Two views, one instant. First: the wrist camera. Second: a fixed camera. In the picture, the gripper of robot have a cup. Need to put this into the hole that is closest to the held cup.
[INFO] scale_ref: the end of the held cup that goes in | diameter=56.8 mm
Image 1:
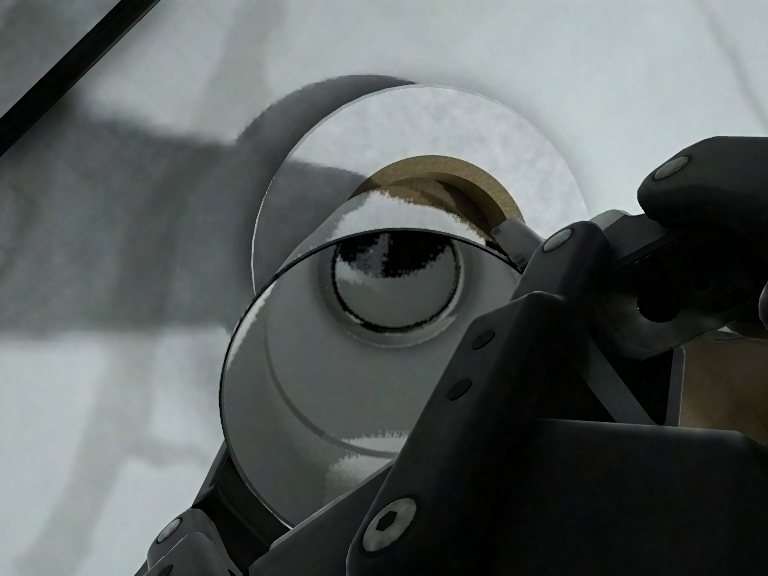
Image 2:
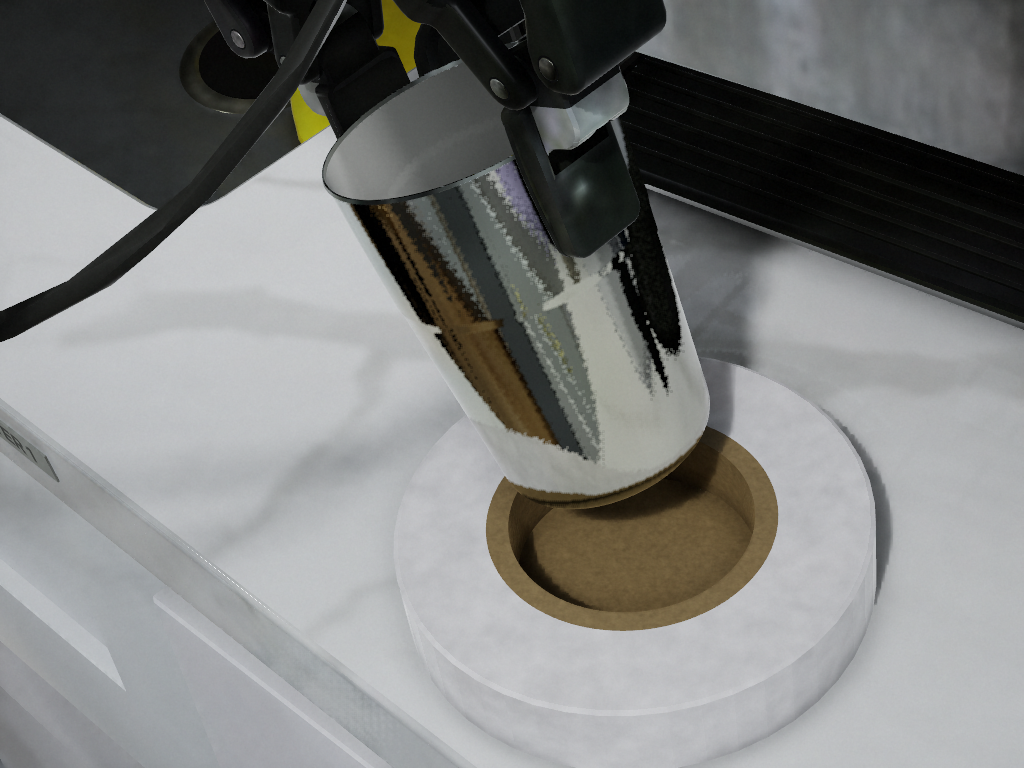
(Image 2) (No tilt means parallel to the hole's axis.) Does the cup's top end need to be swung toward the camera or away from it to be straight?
The top end needs to be swung toward the camera.
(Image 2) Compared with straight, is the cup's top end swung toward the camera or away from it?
The top end is swung away from the camera.
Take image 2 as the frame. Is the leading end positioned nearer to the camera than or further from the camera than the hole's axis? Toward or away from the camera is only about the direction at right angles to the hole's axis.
Further
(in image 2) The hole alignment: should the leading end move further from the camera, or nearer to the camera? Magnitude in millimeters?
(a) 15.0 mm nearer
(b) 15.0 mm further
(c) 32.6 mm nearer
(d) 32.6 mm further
a
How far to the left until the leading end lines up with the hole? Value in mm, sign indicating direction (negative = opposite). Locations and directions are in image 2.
-1.6
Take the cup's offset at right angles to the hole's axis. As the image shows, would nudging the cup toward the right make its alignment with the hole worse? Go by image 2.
No
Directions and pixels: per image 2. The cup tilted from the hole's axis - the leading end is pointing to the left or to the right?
Right
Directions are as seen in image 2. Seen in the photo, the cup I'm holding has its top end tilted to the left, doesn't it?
Yes
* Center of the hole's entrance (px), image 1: (432, 263)
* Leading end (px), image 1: (395, 267)
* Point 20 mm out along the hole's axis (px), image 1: (450, 264)
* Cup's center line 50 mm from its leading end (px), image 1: (398, 322)
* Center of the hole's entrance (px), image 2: (630, 517)
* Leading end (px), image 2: (614, 449)
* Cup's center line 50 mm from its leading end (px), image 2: (538, 290)
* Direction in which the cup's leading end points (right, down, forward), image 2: [0.39, 0.77, 0.50]
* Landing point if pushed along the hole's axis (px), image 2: (618, 474)
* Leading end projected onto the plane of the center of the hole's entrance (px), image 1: (389, 266)
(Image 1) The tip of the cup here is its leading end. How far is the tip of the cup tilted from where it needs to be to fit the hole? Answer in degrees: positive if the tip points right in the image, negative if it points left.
+11.6°
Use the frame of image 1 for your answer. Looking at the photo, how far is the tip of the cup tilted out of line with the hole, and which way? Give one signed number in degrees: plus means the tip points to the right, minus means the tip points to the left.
11.6°
